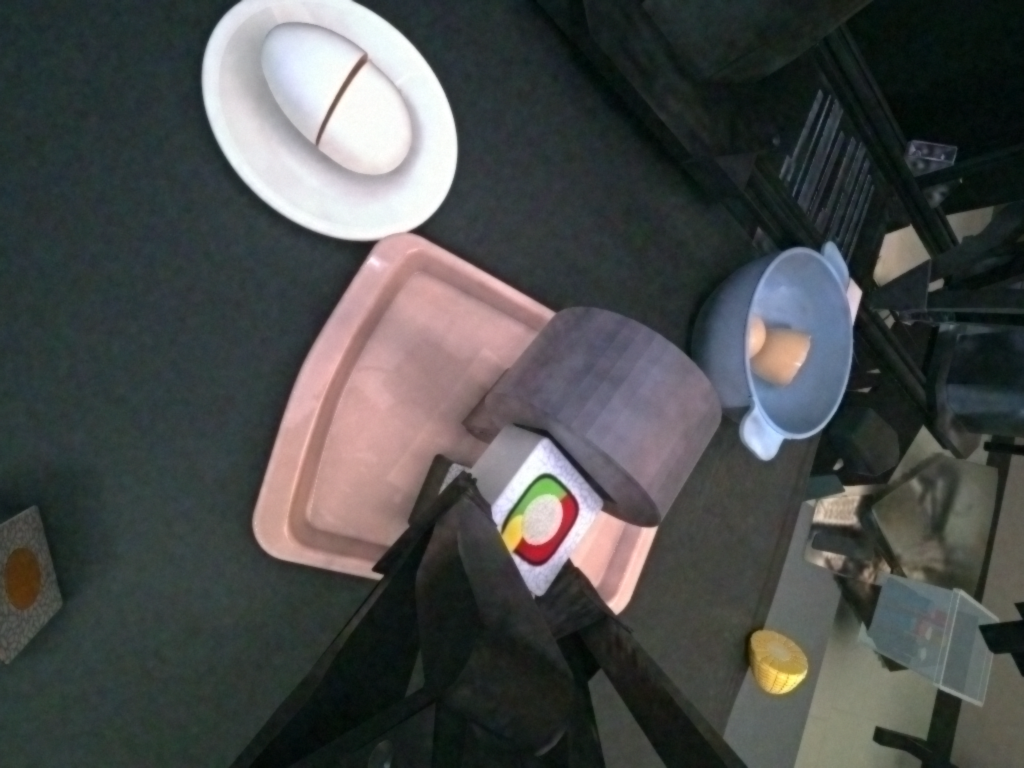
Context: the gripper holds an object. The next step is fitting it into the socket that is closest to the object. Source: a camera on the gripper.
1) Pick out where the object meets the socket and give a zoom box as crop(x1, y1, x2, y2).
crop(420, 340, 650, 570)
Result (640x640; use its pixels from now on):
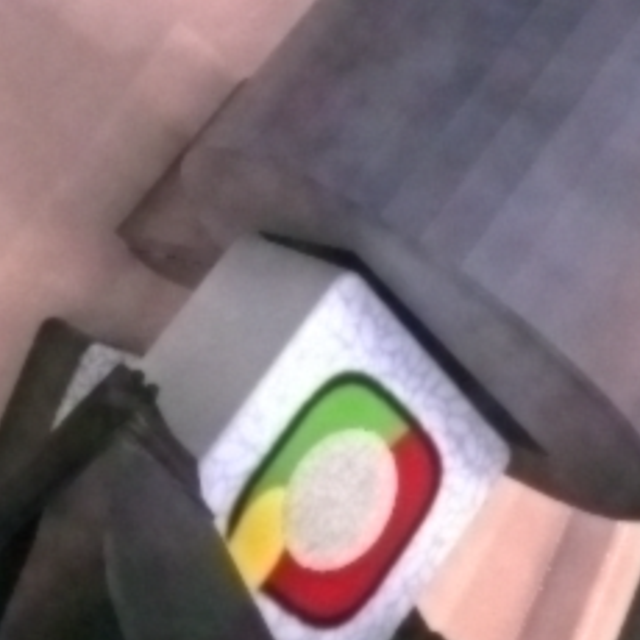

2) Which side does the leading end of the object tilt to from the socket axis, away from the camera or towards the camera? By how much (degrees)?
1° towards

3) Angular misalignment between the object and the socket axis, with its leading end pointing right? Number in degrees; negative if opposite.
0

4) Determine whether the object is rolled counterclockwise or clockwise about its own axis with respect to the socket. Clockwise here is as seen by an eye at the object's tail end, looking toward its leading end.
clockwise

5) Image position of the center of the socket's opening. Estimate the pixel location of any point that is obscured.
(401, 342)

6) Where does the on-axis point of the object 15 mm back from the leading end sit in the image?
(307, 440)

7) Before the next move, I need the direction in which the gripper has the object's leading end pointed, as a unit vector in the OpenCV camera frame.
[0.61, -0.74, 0.29]

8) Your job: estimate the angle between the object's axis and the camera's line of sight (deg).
77

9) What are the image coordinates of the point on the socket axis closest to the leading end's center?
(396, 349)

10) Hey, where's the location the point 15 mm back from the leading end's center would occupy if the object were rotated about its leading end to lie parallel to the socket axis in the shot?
(308, 439)

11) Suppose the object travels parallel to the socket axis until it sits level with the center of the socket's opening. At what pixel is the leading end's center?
(386, 331)

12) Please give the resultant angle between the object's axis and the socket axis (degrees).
1
